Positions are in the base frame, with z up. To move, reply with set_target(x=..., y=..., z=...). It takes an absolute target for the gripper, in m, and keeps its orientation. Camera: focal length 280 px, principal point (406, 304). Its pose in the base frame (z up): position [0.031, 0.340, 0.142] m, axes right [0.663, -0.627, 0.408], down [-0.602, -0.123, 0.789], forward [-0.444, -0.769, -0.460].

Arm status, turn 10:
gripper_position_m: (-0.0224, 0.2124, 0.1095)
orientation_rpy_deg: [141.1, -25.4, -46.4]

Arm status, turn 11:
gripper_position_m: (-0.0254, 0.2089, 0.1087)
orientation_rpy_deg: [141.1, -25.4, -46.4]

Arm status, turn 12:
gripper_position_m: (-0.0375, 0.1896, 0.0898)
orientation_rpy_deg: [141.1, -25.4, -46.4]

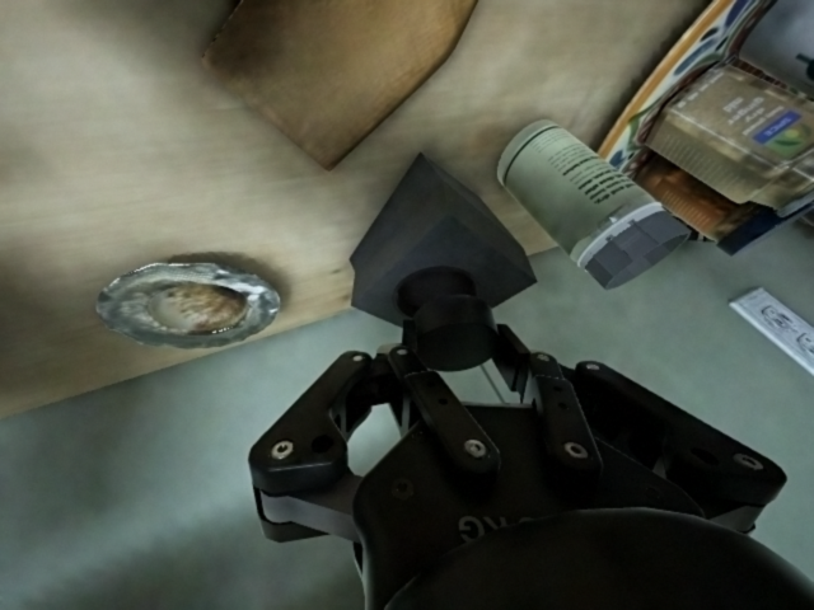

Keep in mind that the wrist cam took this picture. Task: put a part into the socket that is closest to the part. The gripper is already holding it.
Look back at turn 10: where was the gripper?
(-0.0224, 0.2124, 0.1095)
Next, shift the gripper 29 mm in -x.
set_target(x=-0.0665, y=0.1896, z=0.0898)
